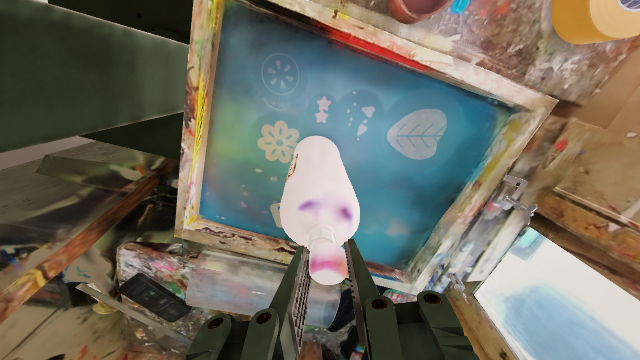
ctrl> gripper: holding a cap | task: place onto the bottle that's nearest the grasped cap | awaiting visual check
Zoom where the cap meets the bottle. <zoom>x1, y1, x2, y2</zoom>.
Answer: <zoom>280, 180, 380, 280</zoom>
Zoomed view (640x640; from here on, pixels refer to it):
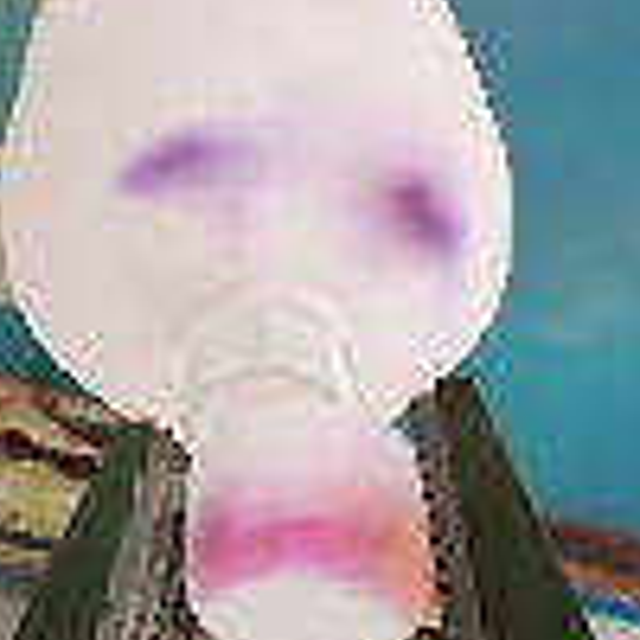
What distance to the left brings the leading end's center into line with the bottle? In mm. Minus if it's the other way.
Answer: +4
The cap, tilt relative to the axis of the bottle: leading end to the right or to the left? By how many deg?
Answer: 0°
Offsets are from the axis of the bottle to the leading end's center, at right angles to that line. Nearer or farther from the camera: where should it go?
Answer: farther
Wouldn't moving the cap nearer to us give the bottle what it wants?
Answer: No
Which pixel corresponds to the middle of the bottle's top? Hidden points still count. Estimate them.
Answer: [267, 434]
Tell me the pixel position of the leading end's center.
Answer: [306, 486]
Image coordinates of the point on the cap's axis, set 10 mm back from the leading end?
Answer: [310, 554]
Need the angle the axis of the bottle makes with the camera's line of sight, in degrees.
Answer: 42
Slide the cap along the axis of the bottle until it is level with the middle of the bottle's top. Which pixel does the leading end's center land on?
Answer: [300, 403]
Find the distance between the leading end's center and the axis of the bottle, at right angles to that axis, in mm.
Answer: 7
